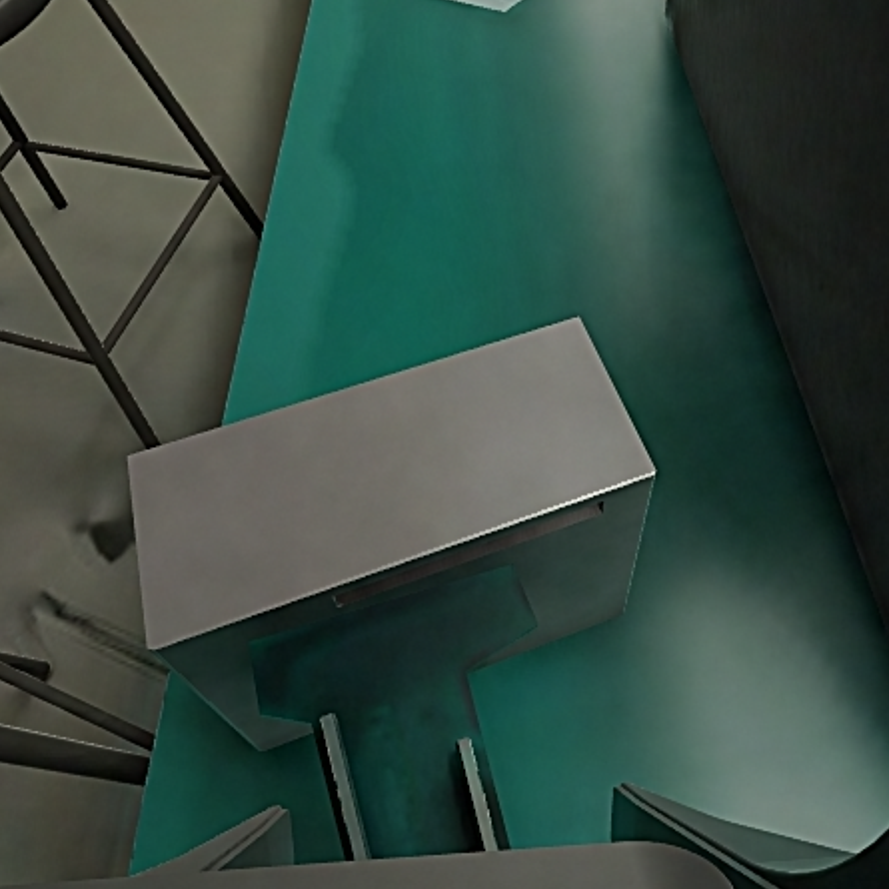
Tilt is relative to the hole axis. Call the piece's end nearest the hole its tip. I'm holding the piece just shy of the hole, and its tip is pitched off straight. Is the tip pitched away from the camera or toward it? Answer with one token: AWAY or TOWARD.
TOWARD
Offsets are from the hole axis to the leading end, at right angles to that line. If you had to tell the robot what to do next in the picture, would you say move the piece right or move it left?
I'd say move it right.
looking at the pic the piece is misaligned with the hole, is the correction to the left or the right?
to the right
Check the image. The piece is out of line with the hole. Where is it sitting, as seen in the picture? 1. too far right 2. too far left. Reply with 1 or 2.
2
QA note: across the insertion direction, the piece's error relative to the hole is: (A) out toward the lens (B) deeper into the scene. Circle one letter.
A
